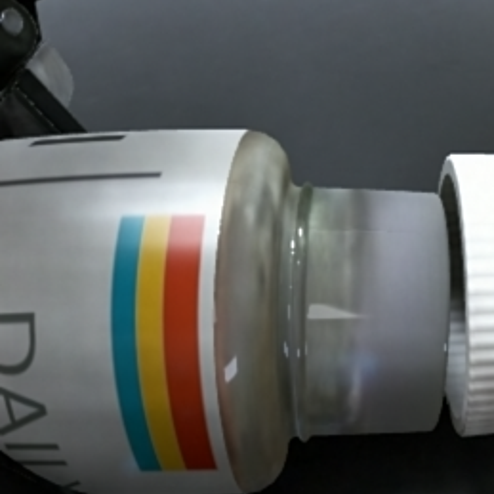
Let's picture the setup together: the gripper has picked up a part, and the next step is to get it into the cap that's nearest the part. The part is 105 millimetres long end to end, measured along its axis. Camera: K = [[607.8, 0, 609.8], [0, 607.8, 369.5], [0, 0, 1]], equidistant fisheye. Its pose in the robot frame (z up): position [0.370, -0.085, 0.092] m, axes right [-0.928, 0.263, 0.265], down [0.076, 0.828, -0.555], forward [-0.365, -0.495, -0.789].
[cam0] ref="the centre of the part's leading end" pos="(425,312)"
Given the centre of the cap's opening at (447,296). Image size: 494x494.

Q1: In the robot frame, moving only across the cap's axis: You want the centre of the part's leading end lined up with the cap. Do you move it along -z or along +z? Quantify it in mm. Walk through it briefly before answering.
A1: Move down in the image ≈ -2.1 mm, along [0.00, 0.77, -0.64]
Move farther from the camera ≈ -3.4 mm, along [0.00, -0.64, -0.77]
z: -2.1 × -0.64 + -3.4 × -0.77 = 4.0 mm
Answer: 4.0 mm +z
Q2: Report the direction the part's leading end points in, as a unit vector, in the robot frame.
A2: [-0.99, 0.00, -0.11]
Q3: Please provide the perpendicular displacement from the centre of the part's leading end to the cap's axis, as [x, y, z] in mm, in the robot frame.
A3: [0.0, 0.5, 4.0]
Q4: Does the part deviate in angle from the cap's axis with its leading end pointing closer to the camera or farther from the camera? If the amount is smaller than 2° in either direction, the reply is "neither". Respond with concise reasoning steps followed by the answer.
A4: Leading end at (425,312)
50 mm back along its center line: (97,314)
If it were straight, that would be at (109,338)
The difference has a component of 12.3 px closer to the camera
At about 2.72 px/mm, that's 12.3 / 2.72 = 4.5 mm
Its rear end leans asin(4.5 / 50) = 5° that way, so its leading end points farther from the camera
Answer: farther
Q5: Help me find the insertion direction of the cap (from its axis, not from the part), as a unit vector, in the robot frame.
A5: [-1.00, 0.00, 0.00]
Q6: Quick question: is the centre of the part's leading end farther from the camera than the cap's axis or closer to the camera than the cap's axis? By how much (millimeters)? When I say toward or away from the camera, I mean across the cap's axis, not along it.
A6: Unclear from this view: somewhere between 4.0 mm closer and 7.0 mm farther. A closer look or another angle would help.
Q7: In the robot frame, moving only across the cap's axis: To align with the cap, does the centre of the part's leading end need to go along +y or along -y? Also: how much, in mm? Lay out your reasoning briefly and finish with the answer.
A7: Move down in the image ≈ -2.1 mm, along [0.00, 0.77, -0.64]
Move farther from the camera ≈ -3.4 mm, along [0.00, -0.64, -0.77]
y: -2.1 × 0.77 + -3.4 × -0.64 = 0.6 mm
Answer: 0.6 mm +y
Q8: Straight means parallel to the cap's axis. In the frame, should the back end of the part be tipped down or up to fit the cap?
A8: down
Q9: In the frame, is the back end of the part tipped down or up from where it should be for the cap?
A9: up
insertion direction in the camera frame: [0.93, -0.08, 0.37]
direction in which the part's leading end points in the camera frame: [0.89, -0.02, 0.45]
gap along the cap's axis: 3.0 mm
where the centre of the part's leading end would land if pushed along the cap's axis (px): (445,310)
